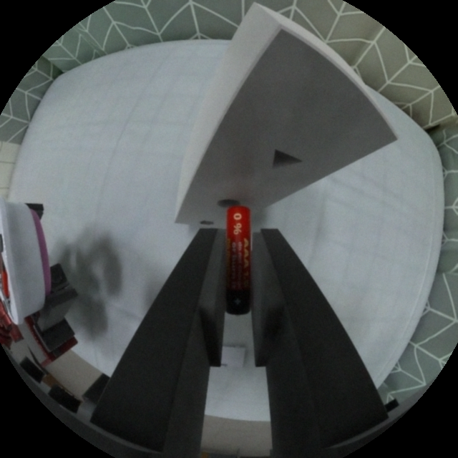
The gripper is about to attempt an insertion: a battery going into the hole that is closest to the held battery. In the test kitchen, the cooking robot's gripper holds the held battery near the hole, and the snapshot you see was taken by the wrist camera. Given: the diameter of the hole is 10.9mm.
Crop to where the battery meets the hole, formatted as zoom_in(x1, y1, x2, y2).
zoom_in(170, 180, 300, 310)
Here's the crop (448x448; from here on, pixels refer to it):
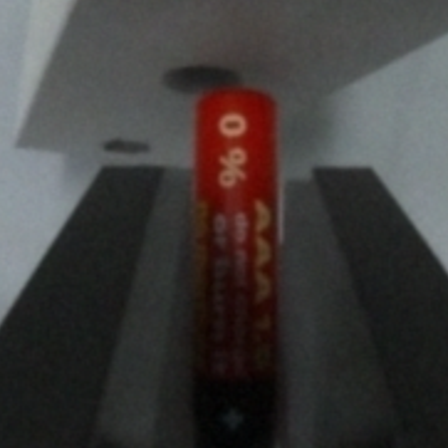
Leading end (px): (236, 98)
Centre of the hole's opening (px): (203, 81)
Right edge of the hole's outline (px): (246, 83)
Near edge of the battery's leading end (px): (237, 83)
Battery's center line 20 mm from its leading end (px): (235, 260)
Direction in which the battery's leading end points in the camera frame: [0.01, -0.97, 0.23]
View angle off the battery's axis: 70°
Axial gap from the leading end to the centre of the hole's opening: 2 mm
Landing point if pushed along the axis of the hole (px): (236, 81)
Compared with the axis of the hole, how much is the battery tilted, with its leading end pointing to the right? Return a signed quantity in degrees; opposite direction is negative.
-1
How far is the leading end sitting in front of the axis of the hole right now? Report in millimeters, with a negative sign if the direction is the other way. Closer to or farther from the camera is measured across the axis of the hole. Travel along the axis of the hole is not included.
1
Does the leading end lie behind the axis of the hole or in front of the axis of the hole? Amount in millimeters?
In front, 1 mm
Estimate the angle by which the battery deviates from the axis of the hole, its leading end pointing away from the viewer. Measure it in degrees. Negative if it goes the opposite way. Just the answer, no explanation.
1
